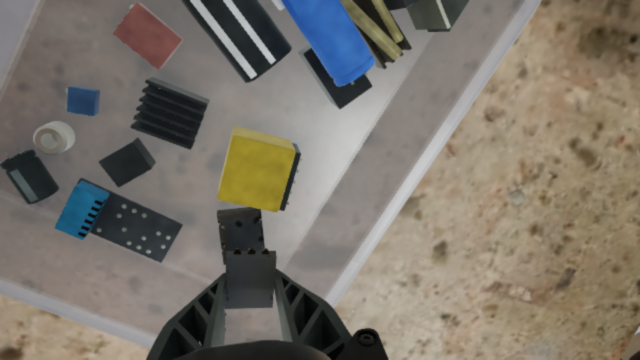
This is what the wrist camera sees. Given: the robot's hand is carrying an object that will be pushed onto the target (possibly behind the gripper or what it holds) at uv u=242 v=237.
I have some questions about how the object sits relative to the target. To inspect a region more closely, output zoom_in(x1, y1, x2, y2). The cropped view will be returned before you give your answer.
zoom_in(190, 180, 330, 320)
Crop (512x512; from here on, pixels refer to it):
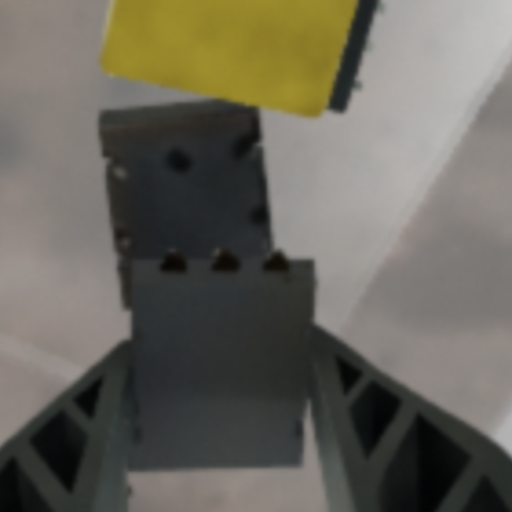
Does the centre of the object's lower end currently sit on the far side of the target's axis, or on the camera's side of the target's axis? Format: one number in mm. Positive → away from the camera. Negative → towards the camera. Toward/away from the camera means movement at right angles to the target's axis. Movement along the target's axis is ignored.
6.7
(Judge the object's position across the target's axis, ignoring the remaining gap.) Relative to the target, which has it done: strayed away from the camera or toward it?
away
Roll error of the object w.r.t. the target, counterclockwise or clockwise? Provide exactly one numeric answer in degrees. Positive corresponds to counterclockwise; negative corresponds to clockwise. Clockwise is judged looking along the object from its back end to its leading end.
-7.9
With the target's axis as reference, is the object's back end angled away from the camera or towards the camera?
away
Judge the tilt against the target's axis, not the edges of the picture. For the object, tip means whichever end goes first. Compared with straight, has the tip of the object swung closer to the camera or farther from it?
closer
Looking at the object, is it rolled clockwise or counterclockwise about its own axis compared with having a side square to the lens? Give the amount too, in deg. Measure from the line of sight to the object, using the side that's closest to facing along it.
clockwise, 3.9°
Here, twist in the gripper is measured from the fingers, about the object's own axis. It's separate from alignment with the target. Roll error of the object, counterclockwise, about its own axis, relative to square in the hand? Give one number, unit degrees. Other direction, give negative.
-5.9
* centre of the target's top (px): (190, 211)
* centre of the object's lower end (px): (219, 352)
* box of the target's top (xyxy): [95, 107, 279, 312]
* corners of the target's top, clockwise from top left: (95, 124), (260, 107), (279, 293), (121, 312)
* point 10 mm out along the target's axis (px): (189, 248)
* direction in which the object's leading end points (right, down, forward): [-0.16, -0.43, 0.89]
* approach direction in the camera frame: [-0.16, -0.31, 0.94]
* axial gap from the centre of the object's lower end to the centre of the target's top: 22.6 mm
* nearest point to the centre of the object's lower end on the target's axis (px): (187, 300)
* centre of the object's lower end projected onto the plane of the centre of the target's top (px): (218, 259)
